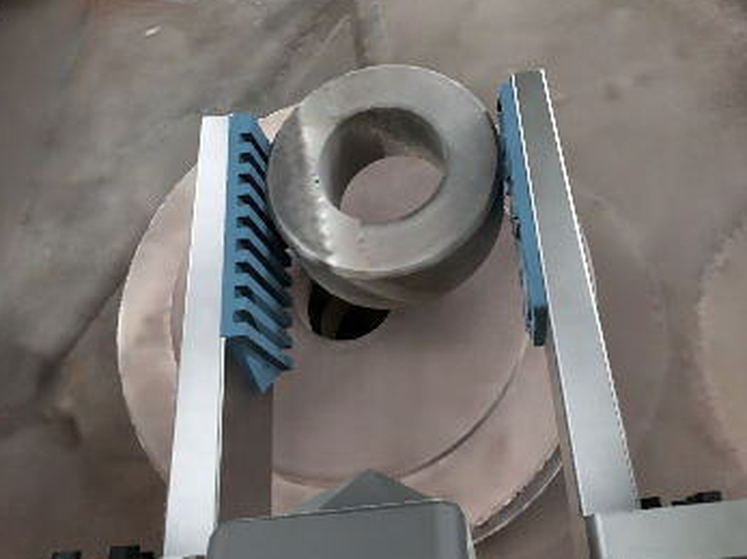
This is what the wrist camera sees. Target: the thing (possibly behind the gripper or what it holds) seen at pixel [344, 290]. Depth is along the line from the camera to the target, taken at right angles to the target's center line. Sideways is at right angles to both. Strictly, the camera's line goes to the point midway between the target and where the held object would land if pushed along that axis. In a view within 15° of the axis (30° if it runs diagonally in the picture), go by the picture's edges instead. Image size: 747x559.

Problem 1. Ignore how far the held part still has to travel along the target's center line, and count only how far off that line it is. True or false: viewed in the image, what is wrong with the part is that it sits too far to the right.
True
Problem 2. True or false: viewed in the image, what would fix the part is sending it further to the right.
False
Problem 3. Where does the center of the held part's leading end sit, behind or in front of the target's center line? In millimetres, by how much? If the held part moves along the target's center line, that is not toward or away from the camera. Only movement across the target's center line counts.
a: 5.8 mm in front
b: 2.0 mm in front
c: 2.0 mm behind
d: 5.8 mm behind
c
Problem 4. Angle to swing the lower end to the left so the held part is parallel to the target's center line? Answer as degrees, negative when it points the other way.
-1
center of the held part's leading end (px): (396, 206)
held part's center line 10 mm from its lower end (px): (388, 183)
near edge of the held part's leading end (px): (449, 294)
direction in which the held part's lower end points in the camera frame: [0.11, 0.43, 0.90]
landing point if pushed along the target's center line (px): (411, 243)
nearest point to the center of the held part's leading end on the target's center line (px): (321, 258)
